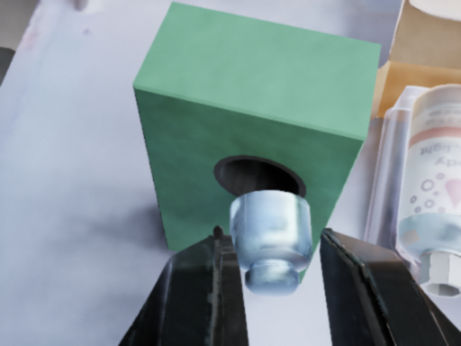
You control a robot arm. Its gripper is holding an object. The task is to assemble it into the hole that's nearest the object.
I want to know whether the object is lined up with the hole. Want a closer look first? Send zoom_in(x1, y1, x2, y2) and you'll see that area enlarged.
zoom_in(180, 120, 400, 340)
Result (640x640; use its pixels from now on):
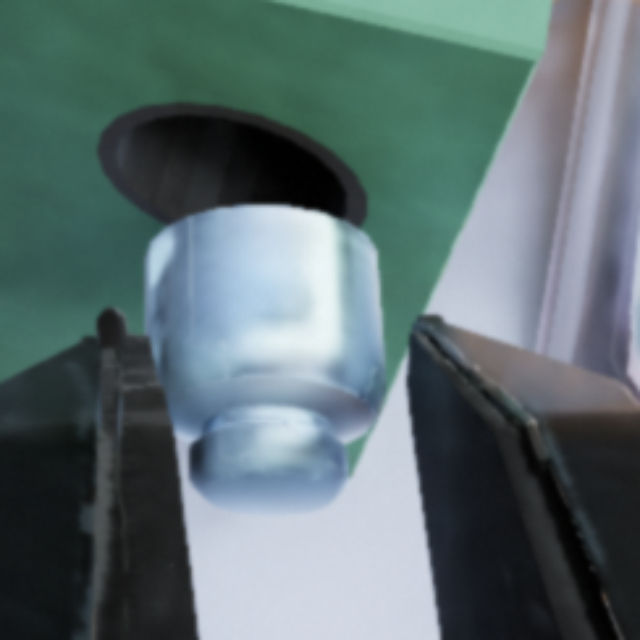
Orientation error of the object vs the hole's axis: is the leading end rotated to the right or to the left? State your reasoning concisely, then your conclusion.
Leading end at (261, 259)
10 mm back along its center line: (265, 382)
If it were straight, that would be at (230, 379)
The difference has a component of 34.5 px to the right
At about 14.01 px/mm, that's 34.5 / 14.01 = 2.5 mm
Its rear end leans asin(2.5 / 10) = 14° that way, so its leading end points to the left
=> Left
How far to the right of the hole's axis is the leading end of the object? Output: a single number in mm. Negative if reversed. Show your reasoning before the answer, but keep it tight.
Leading end at (261, 259), hole at (230, 183)
Gap along the axis ≈ 7.8 mm
Pushed straight in, it lands at (283, 172)
Its miss has a component of 48.0 px to the right
Scale that way ≈ 12.67 px/mm
Offset = 48.0 / 12.67 = 3.8 mm
=> 3.8
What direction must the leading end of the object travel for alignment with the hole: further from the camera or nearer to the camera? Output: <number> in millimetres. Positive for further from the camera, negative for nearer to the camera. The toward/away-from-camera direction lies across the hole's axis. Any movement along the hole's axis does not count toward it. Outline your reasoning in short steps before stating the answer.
Leading end at (261, 259), hole at (230, 183)
Gap along the axis ≈ 7.8 mm
Pushed straight in, it lands at (283, 172)
Its miss has a component of 23.6 px nearer to the camera
Scale that way ≈ 6.39 px/mm
Offset = 23.6 / 6.39 = 3.7 mm
=> 3.7
